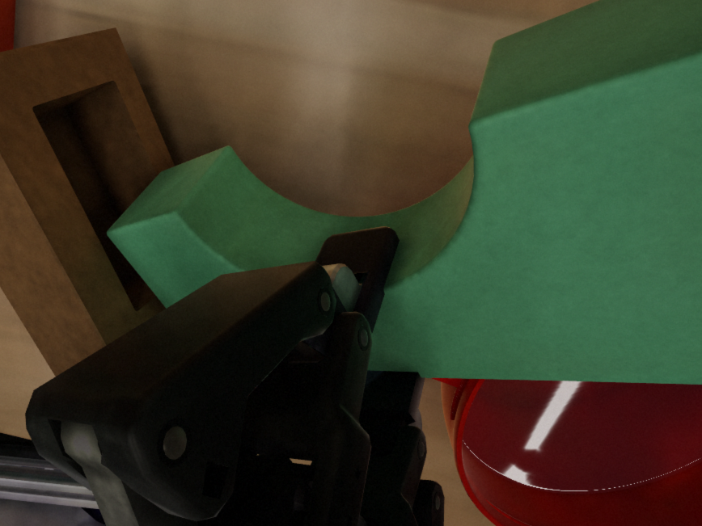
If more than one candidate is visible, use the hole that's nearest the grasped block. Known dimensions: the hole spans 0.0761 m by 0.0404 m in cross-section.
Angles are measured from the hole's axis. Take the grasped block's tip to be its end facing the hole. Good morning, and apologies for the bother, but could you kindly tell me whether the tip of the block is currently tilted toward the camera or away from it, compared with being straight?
Away
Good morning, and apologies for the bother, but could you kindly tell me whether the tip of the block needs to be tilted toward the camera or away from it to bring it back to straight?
Toward
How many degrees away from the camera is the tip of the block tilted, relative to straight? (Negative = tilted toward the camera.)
4°
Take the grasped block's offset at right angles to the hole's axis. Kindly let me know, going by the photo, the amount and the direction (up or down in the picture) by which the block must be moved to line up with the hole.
Up, 34 mm
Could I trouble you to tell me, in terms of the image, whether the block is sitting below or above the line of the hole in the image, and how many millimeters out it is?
Below, 34 mm
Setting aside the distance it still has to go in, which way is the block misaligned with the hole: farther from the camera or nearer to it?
Farther
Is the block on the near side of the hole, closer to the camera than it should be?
No
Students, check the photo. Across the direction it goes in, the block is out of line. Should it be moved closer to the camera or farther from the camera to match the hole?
Closer
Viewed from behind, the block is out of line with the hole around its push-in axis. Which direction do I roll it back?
Clockwise
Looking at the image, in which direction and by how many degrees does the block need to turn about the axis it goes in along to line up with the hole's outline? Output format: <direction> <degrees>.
clockwise 13
